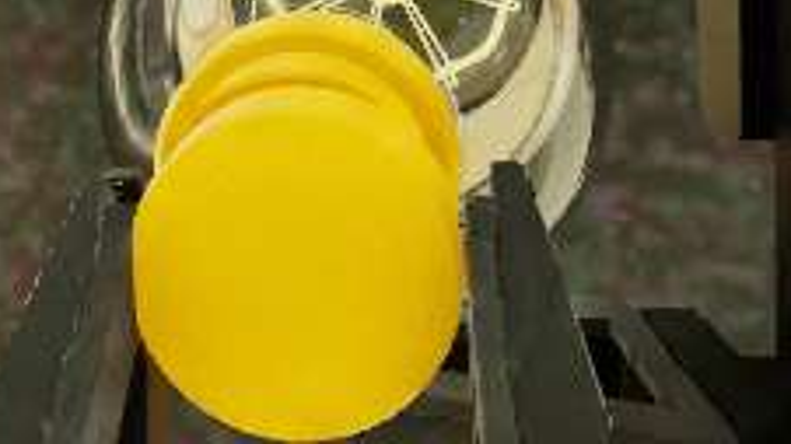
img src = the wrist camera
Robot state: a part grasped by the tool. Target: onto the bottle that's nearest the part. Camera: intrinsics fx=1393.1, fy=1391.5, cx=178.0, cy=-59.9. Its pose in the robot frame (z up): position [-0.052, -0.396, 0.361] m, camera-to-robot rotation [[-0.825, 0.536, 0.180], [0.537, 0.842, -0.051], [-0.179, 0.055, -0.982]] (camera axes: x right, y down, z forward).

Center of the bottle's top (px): (293, 201)

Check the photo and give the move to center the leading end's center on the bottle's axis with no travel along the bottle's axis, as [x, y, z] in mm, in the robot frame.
[-0.8, -3.4, 0.0]
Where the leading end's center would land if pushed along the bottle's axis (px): (305, 236)
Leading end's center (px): (303, 241)

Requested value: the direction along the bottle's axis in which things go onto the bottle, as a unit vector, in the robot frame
[0.00, 0.00, -1.00]

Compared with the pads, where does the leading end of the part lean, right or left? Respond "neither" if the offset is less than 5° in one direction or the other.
neither

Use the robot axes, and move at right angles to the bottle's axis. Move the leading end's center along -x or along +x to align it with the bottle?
-x

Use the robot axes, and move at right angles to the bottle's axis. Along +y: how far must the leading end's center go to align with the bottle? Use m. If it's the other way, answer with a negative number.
-0.0034

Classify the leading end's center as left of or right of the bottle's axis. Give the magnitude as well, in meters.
Right, 0.0022 m

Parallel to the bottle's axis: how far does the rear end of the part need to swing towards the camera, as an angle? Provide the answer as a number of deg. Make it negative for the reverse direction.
-1
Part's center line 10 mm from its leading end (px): (293, 270)

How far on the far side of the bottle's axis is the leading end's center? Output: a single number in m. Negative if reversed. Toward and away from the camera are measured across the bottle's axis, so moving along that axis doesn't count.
0.0027

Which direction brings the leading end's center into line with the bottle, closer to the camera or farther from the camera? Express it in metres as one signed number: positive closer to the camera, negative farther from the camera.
0.0027
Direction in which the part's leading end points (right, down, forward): [0.18, -0.04, 0.98]
